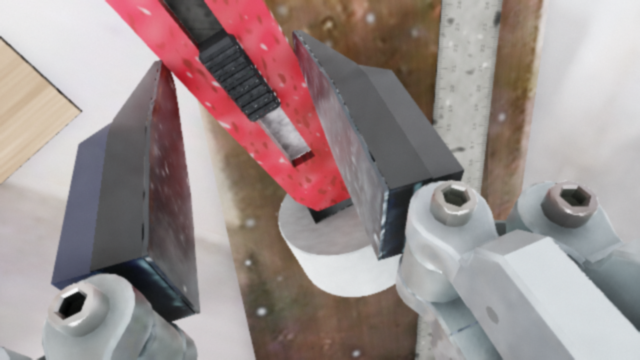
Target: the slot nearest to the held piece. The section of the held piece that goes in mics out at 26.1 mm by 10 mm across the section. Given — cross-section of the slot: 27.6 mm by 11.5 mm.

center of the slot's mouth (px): (342, 198)
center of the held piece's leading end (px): (339, 192)
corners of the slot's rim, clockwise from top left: (306, 206), (366, 175), (379, 190), (315, 224)
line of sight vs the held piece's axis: 40.2°
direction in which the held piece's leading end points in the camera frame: [0.42, 0.55, 0.73]
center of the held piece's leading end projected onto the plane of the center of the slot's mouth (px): (342, 198)
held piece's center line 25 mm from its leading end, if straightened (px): (318, 142)
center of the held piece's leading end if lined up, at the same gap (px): (339, 192)
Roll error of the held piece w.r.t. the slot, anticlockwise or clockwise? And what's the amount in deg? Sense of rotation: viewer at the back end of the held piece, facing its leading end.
7.8° clockwise
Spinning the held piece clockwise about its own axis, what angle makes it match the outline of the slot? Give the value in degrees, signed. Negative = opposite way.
-7.8
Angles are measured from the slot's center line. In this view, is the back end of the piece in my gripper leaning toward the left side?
Yes
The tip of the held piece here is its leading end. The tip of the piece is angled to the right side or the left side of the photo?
It is angled to the right side.
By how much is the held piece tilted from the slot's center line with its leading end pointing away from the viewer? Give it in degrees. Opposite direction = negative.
9.1
